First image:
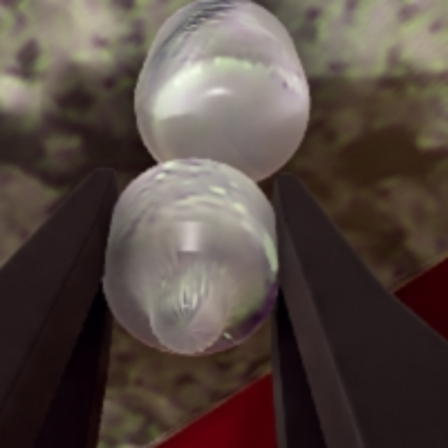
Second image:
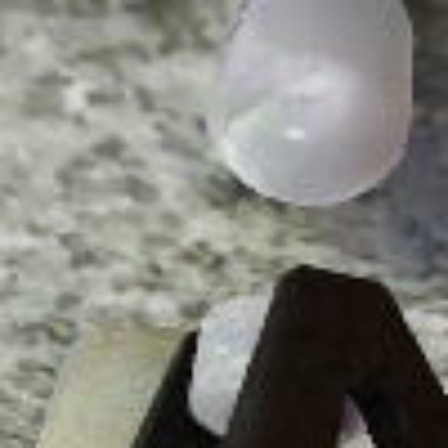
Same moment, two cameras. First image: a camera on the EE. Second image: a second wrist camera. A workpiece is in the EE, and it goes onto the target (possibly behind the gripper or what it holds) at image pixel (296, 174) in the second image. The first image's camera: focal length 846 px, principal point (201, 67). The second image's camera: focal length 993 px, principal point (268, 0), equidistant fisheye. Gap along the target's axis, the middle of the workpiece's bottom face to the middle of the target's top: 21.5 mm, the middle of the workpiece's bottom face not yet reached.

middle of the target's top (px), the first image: (221, 129)
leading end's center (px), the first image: (194, 229)
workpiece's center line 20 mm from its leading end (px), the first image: (186, 323)
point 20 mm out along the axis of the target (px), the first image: (220, 190)
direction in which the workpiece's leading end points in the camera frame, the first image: [0.03, -0.37, 0.93]
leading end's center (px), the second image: (289, 332)
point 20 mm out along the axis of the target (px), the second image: (272, 299)
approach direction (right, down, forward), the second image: [0.17, -0.68, 0.71]
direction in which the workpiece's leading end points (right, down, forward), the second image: [0.15, -0.69, 0.71]
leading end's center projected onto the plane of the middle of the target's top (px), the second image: (313, 200)
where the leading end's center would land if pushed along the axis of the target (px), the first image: (199, 158)
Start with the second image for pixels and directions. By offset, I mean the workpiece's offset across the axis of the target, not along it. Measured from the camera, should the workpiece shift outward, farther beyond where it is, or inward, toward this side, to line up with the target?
Inward
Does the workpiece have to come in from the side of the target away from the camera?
Yes
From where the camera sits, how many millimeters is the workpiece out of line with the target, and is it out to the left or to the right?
3.0 mm, to the right
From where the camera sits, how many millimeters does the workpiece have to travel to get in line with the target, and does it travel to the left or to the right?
3.0 mm, to the left
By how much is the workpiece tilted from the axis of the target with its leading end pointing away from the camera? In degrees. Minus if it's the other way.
-1
